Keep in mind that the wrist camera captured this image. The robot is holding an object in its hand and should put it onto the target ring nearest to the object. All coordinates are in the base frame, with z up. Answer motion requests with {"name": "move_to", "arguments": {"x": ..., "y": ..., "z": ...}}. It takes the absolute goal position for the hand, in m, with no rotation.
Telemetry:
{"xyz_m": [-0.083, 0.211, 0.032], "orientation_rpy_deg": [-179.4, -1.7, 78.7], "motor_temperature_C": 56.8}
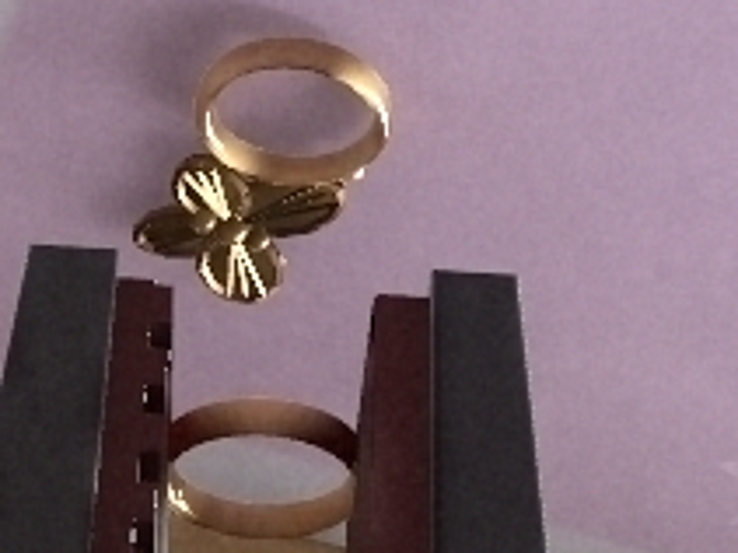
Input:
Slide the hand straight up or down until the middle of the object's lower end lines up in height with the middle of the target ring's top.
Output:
{"name": "move_to", "arguments": {"x": -0.083, "y": 0.211, "z": 0.008}}

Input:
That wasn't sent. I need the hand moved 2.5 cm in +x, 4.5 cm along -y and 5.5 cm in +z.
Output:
{"name": "move_to", "arguments": {"x": -0.058, "y": 0.166, "z": 0.087}}
